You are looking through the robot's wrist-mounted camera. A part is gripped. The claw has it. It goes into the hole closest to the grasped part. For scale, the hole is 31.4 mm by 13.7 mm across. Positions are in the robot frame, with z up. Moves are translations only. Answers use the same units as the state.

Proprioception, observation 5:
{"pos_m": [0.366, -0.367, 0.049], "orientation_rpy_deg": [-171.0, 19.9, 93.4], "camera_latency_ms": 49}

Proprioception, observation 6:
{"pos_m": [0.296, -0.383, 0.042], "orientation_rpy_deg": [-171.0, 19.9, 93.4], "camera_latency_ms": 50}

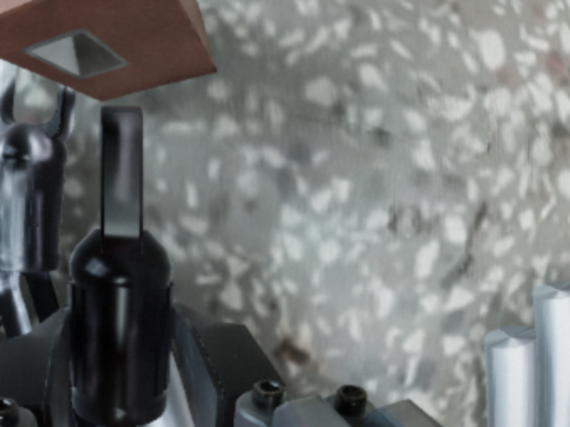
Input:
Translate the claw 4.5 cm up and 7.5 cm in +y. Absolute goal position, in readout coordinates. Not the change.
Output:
[0.296, -0.308, 0.087]
